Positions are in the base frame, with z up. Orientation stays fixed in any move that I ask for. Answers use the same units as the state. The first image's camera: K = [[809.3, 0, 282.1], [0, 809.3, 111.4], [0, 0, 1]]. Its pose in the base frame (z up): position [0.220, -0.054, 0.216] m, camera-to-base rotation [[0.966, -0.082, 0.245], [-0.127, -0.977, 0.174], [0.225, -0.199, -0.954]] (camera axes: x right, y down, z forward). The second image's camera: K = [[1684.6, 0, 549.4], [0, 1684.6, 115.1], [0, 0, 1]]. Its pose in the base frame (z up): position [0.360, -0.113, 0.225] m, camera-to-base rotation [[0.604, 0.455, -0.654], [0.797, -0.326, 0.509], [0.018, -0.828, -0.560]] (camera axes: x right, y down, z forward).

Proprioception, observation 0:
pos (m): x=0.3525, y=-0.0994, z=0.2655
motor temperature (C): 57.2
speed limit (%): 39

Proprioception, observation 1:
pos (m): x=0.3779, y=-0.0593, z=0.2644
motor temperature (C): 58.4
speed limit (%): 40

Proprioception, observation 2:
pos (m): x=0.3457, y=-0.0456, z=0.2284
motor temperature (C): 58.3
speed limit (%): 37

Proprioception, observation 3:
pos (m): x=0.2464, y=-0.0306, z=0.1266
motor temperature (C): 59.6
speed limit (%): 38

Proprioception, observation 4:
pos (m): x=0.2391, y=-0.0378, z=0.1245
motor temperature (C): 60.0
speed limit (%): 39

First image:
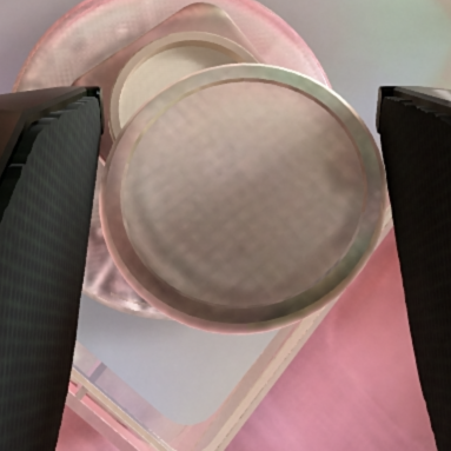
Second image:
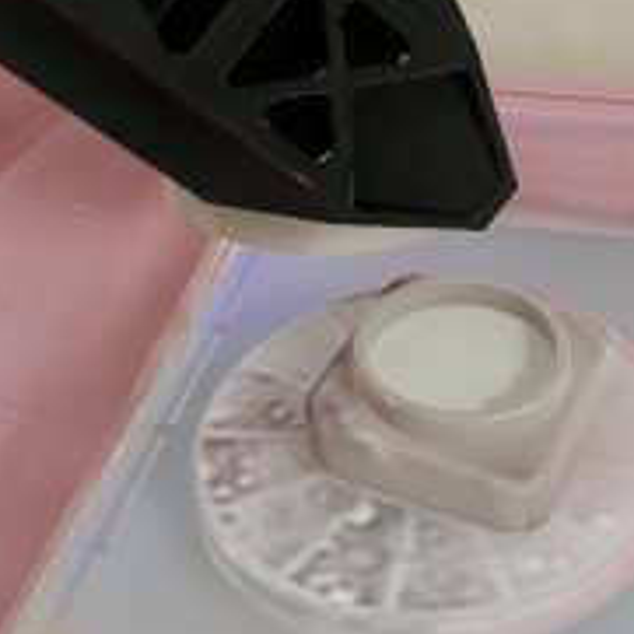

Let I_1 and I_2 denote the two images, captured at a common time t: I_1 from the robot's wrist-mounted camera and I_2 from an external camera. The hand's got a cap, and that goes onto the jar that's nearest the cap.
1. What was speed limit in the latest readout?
39%
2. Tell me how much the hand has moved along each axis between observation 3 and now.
x=-0.0073, y=-0.0072, z=-0.0021
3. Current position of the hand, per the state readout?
x=0.2391, y=-0.0378, z=0.1245
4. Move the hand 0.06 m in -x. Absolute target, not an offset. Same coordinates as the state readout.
x=0.1791, y=-0.0378, z=0.1245
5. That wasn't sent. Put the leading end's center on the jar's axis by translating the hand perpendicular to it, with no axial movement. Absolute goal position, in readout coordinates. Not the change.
x=0.2389, y=-0.0202, z=0.1245
